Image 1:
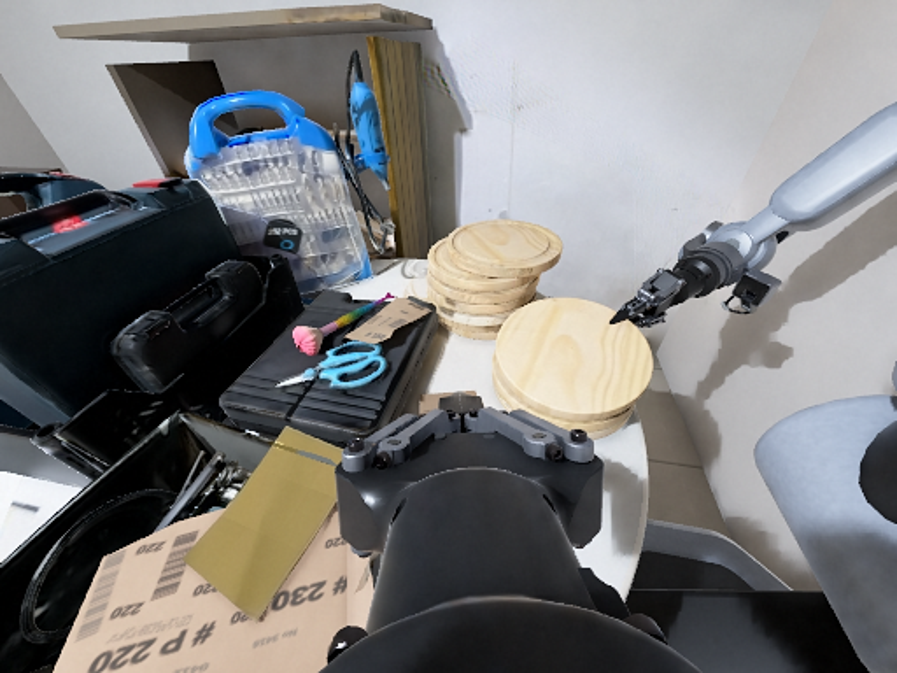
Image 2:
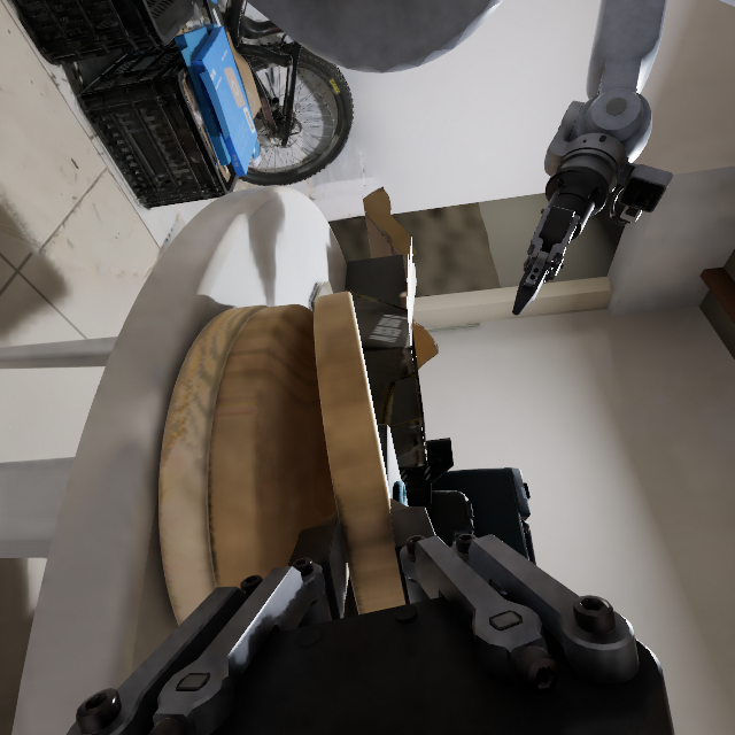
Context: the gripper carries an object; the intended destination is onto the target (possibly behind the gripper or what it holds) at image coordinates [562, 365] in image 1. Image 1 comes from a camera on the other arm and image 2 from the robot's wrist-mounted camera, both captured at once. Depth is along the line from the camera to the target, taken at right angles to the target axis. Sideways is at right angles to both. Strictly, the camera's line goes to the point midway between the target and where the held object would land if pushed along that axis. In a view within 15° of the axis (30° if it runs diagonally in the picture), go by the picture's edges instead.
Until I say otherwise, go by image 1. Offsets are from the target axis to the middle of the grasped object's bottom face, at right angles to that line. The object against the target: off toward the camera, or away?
away
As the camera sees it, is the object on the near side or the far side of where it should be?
the far side
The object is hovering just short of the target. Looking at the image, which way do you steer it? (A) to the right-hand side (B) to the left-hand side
B
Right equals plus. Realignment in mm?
-4.2 mm
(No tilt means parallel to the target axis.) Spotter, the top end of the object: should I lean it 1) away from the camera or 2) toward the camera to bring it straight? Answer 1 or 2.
1
